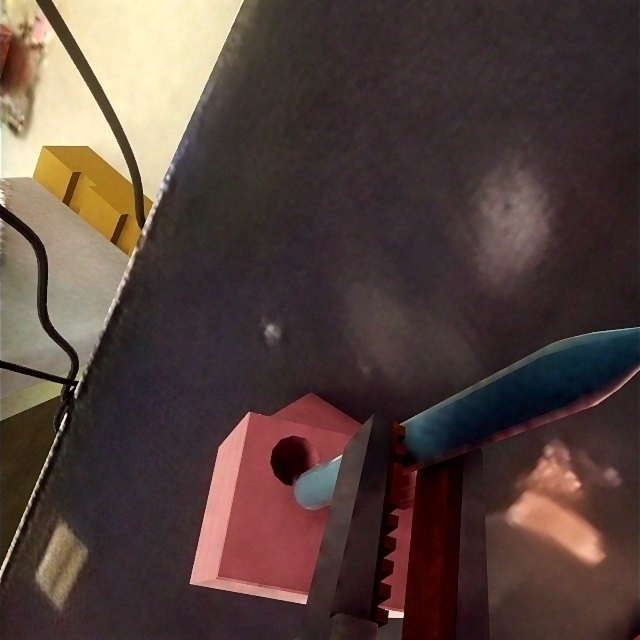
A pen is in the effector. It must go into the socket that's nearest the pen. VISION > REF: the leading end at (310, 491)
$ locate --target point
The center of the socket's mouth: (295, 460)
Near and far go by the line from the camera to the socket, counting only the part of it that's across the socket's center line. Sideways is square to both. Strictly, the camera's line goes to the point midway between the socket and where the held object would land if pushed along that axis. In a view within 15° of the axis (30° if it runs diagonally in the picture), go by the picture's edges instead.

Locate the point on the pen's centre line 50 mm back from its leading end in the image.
(375, 462)

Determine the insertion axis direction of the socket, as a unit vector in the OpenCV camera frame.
[-0.30, 0.37, 0.88]

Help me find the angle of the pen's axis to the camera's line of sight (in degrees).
18.7 deg

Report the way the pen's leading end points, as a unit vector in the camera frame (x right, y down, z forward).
[-0.31, 0.35, 0.88]

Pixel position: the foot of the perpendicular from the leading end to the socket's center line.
(301, 456)

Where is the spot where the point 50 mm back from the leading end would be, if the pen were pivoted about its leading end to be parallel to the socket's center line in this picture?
(374, 459)

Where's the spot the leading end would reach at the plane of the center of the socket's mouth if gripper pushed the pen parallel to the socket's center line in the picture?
(304, 494)

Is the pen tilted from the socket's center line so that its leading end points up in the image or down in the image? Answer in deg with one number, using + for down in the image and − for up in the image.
-0.8
